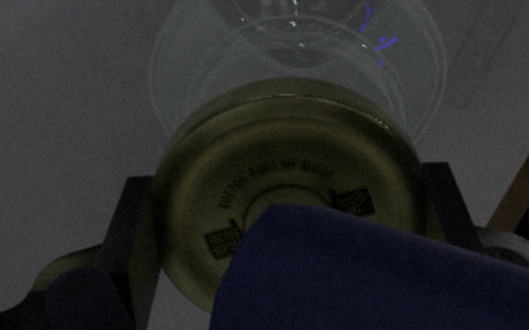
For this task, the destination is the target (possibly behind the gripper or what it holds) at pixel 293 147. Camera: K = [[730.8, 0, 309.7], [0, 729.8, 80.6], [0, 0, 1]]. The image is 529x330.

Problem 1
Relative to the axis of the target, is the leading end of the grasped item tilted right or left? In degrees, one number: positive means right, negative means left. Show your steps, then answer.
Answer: Leading end at (290, 199)
10 mm back along its center line: (290, 222)
If it were straight, that would be at (289, 223)
The difference has a component of 0.7 px right
At about 4.34 px/mm, that's 0.7 / 4.34 = 0.2 mm
Its tail end leans asin(0.2 / 10) = 1° that way, so its leading end points left
Answer: -1
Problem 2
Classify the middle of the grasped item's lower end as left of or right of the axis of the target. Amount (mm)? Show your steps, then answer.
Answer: Leading end at (290, 199), target at (293, 147)
Gap along the axis ≈ 8.8 mm
Pushed straight on, it lands at (290, 179)
Its miss has a component of 2.2 px left
Scale that way ≈ 3.98 px/mm
Offset = 2.2 / 3.98 = 0.6 mm
Answer: 0.6 mm left
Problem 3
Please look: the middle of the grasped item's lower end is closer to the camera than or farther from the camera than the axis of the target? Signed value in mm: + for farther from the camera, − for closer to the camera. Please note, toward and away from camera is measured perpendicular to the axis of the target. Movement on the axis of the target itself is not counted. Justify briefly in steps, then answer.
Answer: Leading end at (290, 199), target at (293, 147)
Gap along the axis ≈ 8.8 mm
Pushed straight on, it lands at (290, 179)
Its miss has a component of 32.4 px farther from the camera
Scale that way ≈ 3.43 px/mm
Offset = 32.4 / 3.43 = 9.4 mm
Answer: 9.4
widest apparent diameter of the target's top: 228 px
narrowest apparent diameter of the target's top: 198 px
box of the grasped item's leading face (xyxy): [154, 75, 424, 306]
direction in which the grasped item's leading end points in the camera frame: [-0.03, -0.39, 0.92]
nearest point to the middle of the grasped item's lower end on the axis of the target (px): (293, 165)
